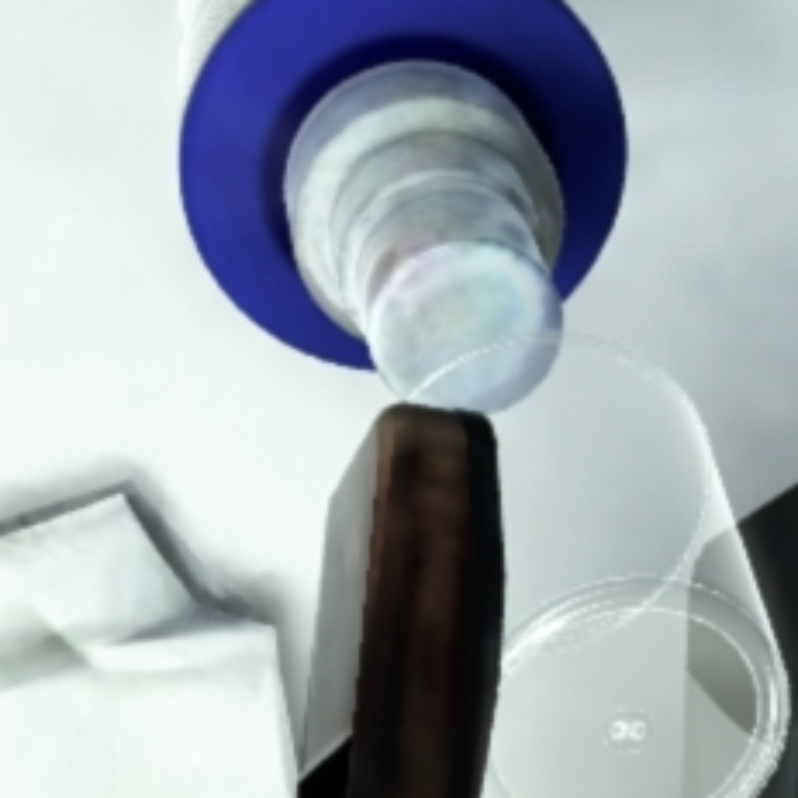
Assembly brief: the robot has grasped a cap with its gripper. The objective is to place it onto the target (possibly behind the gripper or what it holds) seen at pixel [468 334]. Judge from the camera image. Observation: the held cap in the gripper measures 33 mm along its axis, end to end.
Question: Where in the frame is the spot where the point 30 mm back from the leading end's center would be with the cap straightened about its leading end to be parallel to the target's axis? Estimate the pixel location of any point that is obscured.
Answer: (617, 701)
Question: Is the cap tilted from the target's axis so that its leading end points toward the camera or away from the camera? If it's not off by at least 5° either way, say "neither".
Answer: neither
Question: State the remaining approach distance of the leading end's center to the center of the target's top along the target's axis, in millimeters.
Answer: 29.7 mm
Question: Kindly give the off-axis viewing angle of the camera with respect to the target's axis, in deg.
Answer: 22°
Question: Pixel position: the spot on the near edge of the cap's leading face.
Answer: (478, 341)
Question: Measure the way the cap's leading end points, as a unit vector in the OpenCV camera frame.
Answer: [-0.16, -0.42, 0.89]
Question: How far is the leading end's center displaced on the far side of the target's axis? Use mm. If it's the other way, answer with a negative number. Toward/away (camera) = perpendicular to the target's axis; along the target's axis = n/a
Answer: 2.3
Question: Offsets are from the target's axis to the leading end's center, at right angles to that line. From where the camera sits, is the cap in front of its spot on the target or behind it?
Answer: behind
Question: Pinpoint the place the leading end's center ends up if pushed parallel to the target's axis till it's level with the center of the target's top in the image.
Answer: (482, 354)
